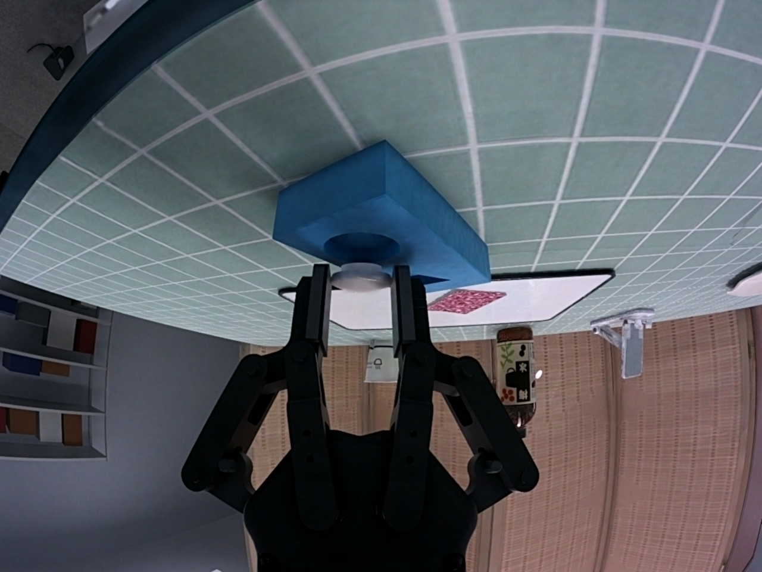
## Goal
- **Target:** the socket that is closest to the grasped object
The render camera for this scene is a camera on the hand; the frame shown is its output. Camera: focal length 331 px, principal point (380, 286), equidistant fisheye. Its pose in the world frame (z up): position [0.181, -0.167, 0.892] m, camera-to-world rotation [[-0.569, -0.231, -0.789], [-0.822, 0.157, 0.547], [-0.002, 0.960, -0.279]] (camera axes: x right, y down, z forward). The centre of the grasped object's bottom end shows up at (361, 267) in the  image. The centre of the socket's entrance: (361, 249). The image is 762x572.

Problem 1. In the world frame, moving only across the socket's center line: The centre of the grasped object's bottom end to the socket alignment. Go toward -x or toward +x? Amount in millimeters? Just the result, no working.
+x, 13.0 mm
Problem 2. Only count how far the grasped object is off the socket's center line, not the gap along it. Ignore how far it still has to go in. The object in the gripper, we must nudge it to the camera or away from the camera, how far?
To the camera, 16.6 mm.
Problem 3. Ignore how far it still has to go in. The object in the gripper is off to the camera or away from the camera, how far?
Away from the camera, 16.6 mm.
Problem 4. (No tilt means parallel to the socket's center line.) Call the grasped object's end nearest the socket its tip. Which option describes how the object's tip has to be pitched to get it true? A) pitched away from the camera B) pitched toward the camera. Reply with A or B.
A
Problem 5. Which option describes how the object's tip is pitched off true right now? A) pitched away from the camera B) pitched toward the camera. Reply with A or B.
B
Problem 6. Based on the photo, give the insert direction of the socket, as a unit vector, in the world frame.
[0.00, 0.00, -1.00]
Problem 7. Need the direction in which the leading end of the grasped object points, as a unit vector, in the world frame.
[0.11, -0.08, -0.99]
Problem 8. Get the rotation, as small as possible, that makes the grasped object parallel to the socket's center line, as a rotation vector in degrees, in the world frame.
[4, 6, 0]
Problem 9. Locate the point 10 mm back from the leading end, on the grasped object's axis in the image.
(361, 288)
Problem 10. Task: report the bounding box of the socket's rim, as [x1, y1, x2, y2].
[323, 232, 400, 262]
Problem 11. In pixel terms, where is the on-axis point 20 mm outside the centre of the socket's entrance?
(360, 294)
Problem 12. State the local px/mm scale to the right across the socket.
2.3
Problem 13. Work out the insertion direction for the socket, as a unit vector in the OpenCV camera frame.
[0.00, -0.96, 0.28]
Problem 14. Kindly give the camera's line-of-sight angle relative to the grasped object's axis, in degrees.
78°
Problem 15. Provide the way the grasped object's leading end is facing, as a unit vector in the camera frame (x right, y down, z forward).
[0.00, -0.99, 0.15]
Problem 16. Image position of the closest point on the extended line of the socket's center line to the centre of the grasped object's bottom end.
(361, 254)
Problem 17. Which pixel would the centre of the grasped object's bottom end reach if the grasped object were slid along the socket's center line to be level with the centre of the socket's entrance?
(361, 262)
